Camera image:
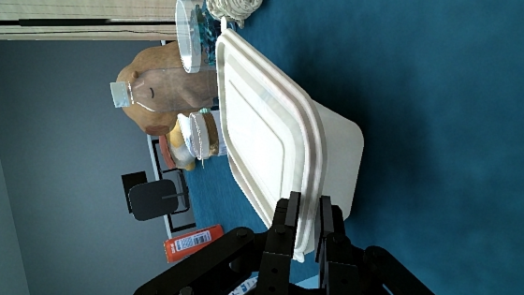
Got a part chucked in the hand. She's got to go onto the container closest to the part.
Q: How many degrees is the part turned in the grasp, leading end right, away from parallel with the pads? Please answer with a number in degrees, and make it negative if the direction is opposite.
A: 57

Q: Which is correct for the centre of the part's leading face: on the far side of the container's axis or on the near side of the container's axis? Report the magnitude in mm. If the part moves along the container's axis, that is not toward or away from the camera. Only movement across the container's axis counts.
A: Unclear from this view: probably between 41 mm to the near side and 29 mm to the near side. A closer look or another angle would help.

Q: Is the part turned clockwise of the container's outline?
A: Yes.

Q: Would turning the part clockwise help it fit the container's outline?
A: No.

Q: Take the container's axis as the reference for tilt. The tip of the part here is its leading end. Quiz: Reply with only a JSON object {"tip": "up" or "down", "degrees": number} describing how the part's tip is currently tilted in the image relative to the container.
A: {"tip": "up", "degrees": 3}

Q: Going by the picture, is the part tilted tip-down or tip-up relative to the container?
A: tip-up

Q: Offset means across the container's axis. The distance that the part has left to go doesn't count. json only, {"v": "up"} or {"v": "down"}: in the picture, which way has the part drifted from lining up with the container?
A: {"v": "up"}

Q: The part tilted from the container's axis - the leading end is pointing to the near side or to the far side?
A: near side

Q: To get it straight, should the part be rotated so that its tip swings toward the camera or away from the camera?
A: Away from the camera

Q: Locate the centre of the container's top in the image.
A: (257, 155)

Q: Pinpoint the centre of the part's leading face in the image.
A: (259, 131)

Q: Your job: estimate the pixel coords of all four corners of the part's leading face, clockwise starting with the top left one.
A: (220, 12), (340, 115), (304, 270), (227, 138)

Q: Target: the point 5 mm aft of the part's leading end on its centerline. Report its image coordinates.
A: (253, 132)

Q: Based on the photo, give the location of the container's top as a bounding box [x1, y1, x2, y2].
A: [224, 69, 314, 259]

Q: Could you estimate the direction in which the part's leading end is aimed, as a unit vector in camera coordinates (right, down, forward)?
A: [0.91, -0.24, 0.34]

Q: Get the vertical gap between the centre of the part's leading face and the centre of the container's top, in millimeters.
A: 6 mm

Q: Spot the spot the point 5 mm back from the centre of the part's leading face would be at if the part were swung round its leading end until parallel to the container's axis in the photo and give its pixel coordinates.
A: (253, 132)

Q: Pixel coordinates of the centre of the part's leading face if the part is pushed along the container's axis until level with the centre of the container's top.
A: (265, 130)

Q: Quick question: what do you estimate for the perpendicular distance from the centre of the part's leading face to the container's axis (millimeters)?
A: 37 mm
